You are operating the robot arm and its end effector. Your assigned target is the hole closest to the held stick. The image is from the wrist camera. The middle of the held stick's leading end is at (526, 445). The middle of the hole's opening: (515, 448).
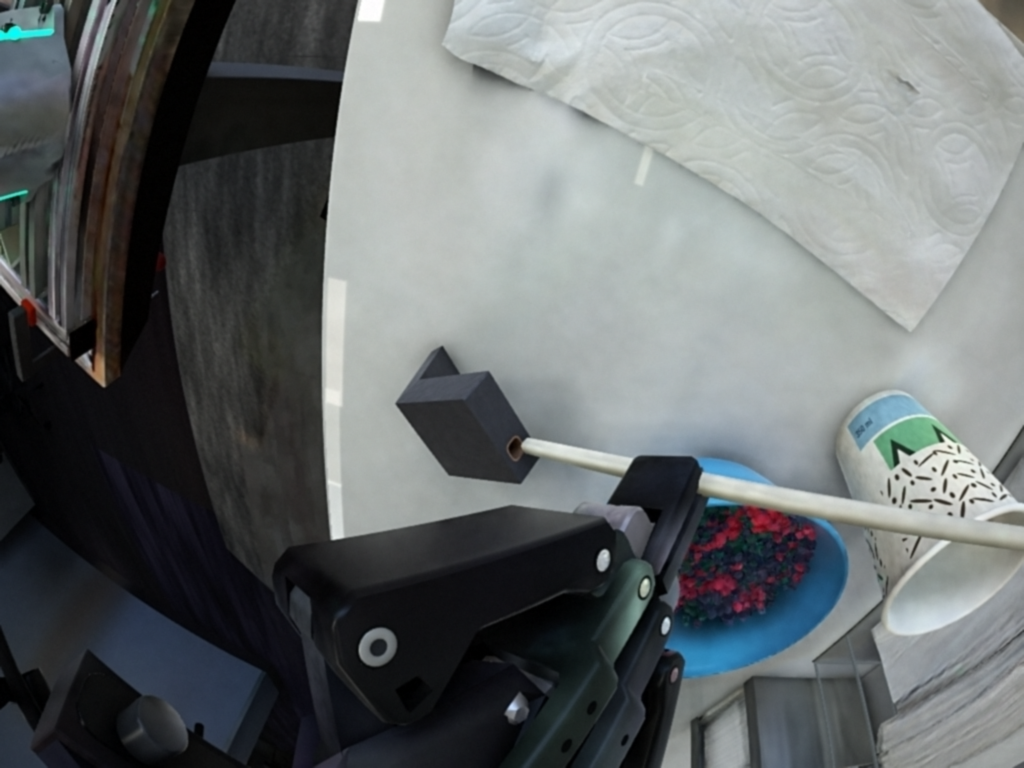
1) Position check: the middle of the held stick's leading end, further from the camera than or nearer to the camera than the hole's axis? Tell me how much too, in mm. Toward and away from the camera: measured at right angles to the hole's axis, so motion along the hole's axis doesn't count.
Further, 3.0 mm
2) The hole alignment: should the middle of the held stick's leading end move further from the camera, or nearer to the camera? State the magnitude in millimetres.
Nearer, 3.0 mm
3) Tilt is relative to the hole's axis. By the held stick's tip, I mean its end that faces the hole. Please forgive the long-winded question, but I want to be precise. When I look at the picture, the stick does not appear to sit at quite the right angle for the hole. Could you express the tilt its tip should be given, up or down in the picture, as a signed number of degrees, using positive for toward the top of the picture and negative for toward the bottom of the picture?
-7°
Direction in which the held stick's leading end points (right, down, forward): [-0.57, -0.04, 0.82]
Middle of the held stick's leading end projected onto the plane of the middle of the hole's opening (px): (521, 445)
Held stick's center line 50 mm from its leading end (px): (618, 466)
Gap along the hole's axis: 3.1 mm
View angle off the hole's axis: 46°
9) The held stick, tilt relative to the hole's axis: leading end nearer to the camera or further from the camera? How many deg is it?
Further, 9°
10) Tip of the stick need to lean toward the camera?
Yes
